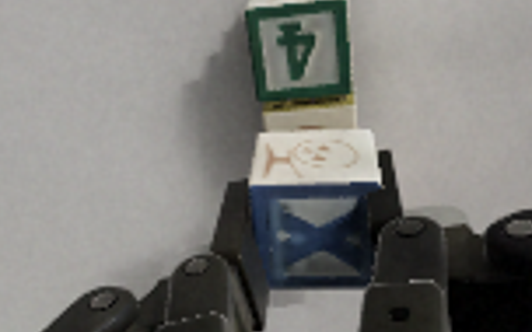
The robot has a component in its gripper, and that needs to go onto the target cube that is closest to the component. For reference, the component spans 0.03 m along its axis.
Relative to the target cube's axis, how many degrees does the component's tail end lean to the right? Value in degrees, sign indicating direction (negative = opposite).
1
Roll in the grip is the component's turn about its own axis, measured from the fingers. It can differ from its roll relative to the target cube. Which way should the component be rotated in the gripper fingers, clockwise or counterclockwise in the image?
Counterclockwise
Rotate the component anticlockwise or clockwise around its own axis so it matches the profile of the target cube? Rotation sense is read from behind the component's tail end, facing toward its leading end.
anticlockwise
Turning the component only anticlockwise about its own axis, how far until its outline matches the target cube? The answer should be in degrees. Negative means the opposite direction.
4
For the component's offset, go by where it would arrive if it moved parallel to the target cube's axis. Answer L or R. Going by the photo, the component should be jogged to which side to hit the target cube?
L
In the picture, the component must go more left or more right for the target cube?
More left
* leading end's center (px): (316, 178)
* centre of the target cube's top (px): (310, 131)
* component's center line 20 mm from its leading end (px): (315, 216)
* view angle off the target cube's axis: 23°
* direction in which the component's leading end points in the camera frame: [0.10, -0.46, 0.88]
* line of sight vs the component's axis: 27°
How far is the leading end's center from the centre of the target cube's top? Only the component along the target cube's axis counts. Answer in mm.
Unclear from this far: roughly 23 to 45 mm. A closer look would help.
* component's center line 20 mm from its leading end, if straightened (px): (314, 215)
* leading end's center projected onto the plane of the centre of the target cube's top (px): (317, 131)
